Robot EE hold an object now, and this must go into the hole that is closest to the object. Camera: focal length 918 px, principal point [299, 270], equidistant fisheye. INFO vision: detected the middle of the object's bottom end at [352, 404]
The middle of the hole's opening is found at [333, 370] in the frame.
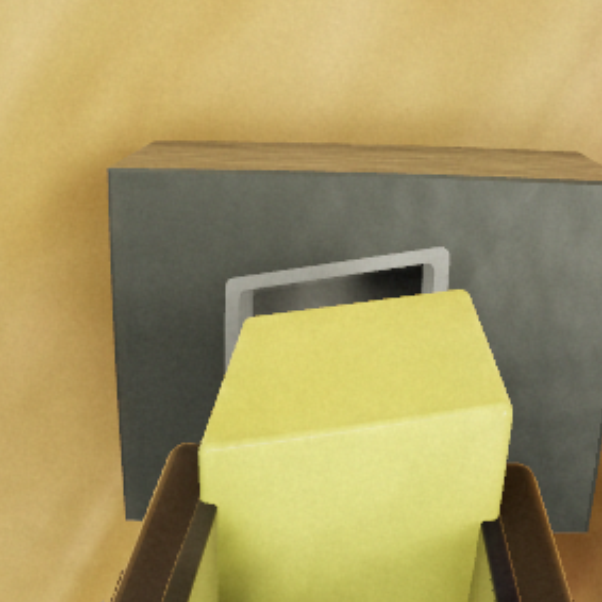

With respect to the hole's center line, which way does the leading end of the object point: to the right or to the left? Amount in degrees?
right, 0.2°

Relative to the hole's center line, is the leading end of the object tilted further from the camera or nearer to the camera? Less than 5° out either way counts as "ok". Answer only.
ok

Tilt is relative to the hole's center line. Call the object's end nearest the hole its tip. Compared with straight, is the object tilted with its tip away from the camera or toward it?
It's tilted with its tip toward the camera.

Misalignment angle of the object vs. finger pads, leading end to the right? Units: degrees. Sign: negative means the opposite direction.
-0.1

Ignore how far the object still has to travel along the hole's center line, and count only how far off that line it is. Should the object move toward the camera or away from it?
away

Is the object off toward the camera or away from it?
toward

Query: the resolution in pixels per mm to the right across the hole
6.4

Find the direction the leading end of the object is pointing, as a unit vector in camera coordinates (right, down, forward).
[0.06, -0.30, 0.95]

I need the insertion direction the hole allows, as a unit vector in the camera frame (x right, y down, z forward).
[0.06, -0.26, 0.97]

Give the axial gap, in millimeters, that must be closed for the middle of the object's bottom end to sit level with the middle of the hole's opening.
25.5 mm

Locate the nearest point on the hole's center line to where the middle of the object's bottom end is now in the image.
[329, 440]

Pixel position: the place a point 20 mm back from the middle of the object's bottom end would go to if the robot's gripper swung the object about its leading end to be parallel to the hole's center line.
[352, 477]

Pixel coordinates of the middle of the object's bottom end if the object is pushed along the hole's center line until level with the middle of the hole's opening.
[352, 338]
